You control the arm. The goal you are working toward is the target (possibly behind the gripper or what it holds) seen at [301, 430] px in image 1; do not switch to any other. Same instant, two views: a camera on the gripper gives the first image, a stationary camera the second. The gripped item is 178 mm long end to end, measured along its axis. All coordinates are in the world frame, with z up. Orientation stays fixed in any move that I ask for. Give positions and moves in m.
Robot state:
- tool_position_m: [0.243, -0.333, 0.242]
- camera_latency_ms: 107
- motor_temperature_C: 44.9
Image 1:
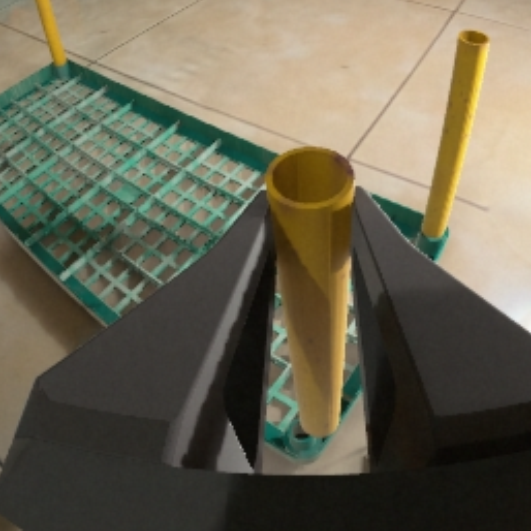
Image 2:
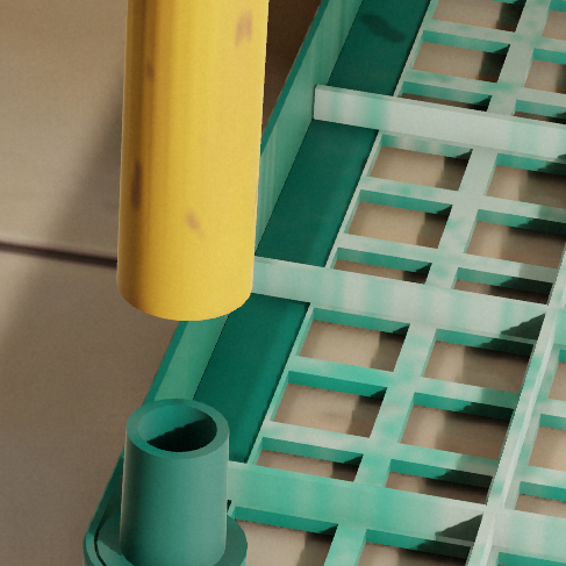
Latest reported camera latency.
107 ms
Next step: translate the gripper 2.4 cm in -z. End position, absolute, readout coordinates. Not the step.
[0.243, -0.333, 0.218]
